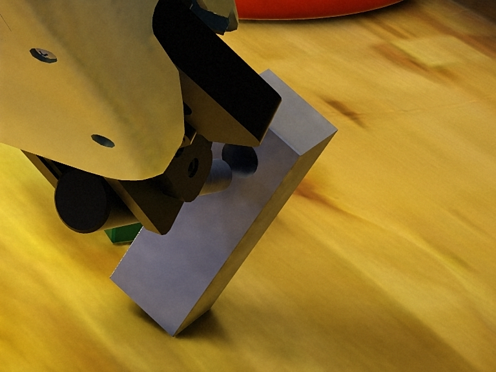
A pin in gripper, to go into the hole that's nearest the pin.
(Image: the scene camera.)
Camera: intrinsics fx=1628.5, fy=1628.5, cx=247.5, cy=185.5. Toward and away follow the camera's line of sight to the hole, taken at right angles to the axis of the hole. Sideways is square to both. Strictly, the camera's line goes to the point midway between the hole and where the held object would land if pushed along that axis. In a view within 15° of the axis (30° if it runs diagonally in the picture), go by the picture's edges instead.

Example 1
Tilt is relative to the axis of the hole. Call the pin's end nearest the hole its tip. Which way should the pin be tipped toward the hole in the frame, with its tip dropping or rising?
rising
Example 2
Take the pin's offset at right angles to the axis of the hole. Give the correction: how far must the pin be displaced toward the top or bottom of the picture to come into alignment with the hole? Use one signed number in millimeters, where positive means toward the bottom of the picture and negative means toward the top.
-0.8 mm
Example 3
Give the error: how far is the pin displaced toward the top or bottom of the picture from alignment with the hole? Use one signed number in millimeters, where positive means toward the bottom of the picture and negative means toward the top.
+0.8 mm
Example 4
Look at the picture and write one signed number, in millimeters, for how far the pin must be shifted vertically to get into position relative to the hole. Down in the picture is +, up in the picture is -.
-0.8 mm
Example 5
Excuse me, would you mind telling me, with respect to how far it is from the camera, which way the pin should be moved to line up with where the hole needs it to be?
Nearer the camera
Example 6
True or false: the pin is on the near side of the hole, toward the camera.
False
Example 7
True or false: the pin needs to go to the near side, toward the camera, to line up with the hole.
True
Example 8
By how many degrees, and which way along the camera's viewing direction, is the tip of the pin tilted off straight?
10.9° away from the camera
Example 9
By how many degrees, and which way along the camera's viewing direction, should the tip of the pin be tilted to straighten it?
10.9° toward the camera
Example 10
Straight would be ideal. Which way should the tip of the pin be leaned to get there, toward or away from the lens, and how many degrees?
Toward the lens, 10.9°
